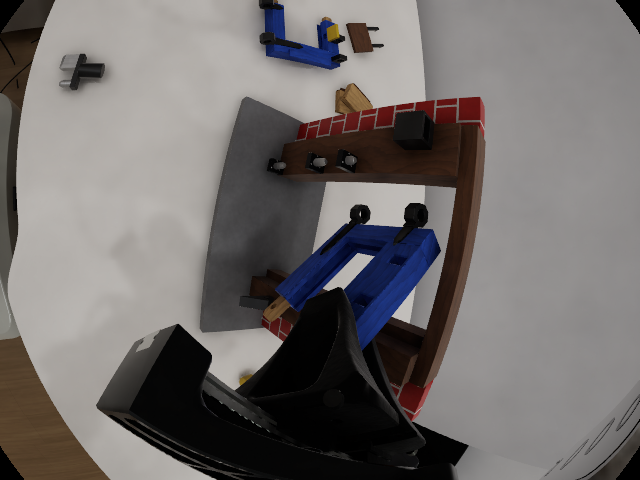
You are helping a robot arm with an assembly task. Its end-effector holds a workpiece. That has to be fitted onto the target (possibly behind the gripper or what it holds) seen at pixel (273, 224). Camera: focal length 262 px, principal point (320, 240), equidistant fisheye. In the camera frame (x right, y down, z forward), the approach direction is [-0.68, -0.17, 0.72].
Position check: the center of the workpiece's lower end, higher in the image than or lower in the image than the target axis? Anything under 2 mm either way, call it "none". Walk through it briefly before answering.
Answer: Leading end at (317, 262), target at (273, 224)
Gap along the axis ≈ 73.1 mm
Pushed straight on, it lands at (265, 244)
Its miss has a component of 21.7 px down in the image
Scale that way ≈ 1.05 px/mm
Offset = 21.7 / 1.05 = 20.7 mm
So: Lower

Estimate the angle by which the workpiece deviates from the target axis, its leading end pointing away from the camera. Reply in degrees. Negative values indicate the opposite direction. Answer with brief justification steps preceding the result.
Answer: If it were straight, the workpiece would be seen about 45° from end-on
It's seen about 31° from end-on
Its rear end leans 45 - 31 = 14° toward the camera, so its leading end points away from the camera
So: 14

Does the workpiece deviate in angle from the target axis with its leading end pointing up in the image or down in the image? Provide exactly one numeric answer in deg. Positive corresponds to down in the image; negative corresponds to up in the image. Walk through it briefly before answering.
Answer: Leading end at (317, 262)
50 mm back along its center line: (360, 276)
If it were straight, that would be at (372, 280)
The difference has a component of 2.0 px up in the image
At about 1.67 px/mm, that's 2.0 / 1.67 = 1.2 mm
Its rear end leans asin(1.2 / 50) = 1° that way, so its leading end points down in the image
So: 1

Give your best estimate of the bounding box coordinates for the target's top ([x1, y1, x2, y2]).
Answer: [202, 95, 335, 333]

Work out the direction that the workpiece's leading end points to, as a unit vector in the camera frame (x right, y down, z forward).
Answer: [-0.50, -0.09, 0.86]

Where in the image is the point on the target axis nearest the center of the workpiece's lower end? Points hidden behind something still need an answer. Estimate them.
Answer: (326, 236)
